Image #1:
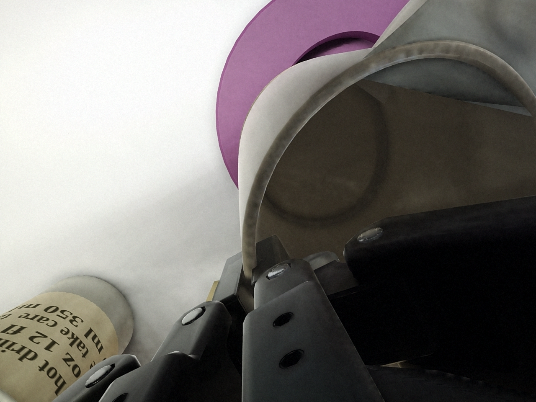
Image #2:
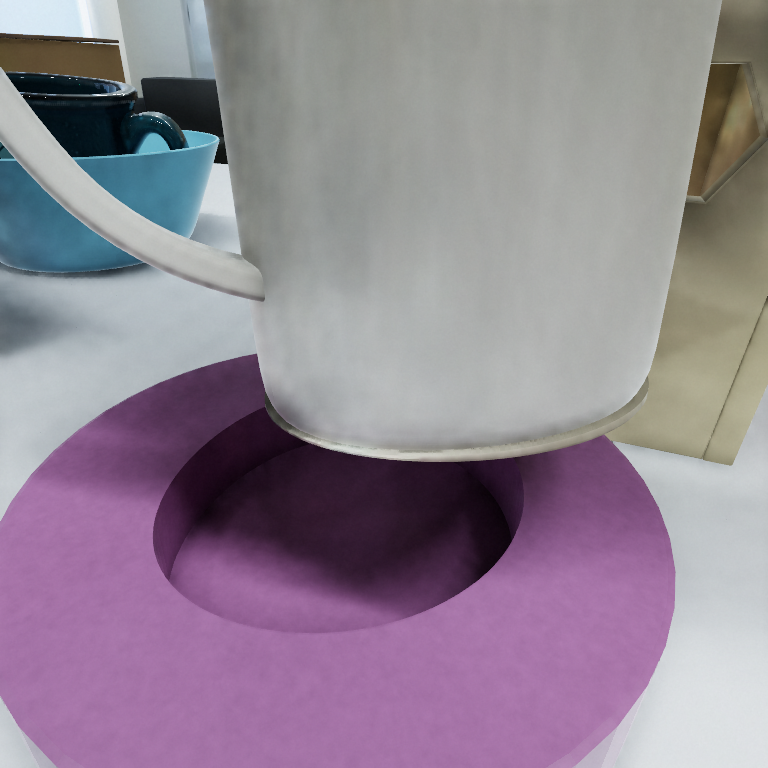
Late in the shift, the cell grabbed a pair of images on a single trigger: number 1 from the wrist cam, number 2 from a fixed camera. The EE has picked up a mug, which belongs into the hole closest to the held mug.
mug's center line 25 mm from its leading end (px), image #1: (333, 161)
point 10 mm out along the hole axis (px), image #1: (353, 118)
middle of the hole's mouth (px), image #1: (349, 118)
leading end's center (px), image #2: (447, 376)
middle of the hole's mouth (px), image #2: (341, 475)
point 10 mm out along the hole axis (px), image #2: (341, 441)
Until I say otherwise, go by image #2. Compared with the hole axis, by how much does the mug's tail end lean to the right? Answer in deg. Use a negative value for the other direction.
-3
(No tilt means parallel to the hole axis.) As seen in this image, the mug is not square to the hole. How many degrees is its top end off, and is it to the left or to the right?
3 degrees, to the left
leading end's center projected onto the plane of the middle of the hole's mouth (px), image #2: (438, 472)
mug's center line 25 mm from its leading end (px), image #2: (449, 258)
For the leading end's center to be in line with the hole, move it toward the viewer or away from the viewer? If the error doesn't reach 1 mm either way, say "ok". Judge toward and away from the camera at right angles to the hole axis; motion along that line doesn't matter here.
toward
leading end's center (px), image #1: (319, 149)
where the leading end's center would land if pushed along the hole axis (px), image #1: (315, 145)
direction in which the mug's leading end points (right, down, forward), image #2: [0.02, 0.94, 0.33]
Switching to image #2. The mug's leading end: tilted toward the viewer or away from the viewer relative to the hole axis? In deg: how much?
toward, 10°
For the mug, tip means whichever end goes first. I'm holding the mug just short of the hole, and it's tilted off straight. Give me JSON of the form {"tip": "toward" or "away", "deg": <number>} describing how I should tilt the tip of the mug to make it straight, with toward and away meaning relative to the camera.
{"tip": "away", "deg": 10}
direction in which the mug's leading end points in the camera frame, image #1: [-0.11, -0.32, 0.94]
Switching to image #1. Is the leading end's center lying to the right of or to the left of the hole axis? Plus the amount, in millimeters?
left, 18.1 mm
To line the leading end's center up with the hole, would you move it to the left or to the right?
right
